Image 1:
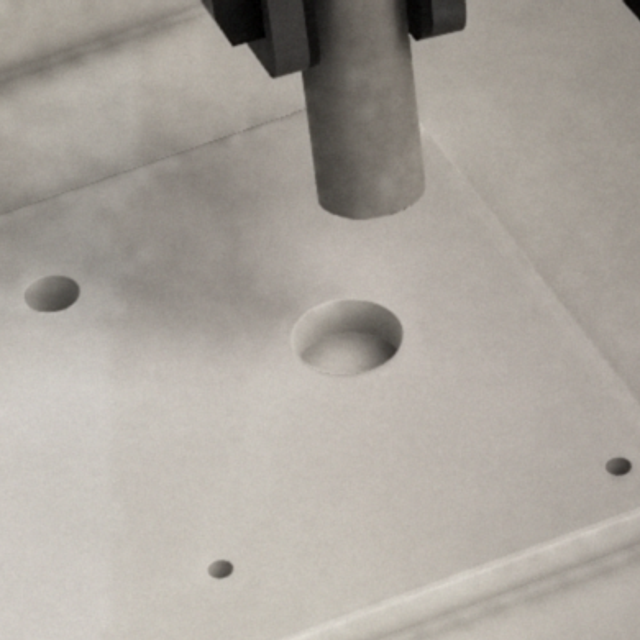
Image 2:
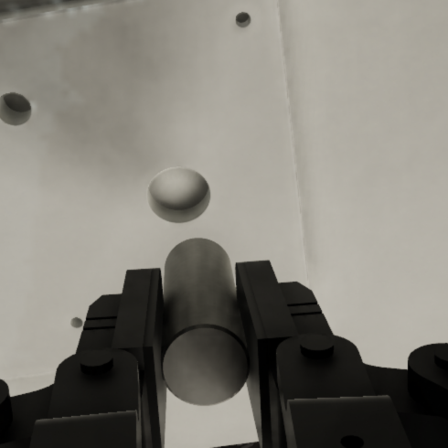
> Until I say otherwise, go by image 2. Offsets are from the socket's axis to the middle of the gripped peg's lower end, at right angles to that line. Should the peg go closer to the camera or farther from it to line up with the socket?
Closer
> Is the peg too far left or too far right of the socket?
right
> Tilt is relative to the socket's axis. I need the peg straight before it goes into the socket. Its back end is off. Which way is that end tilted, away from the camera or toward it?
Toward the camera.
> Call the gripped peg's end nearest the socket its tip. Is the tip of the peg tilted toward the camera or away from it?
away
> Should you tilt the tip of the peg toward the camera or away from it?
toward
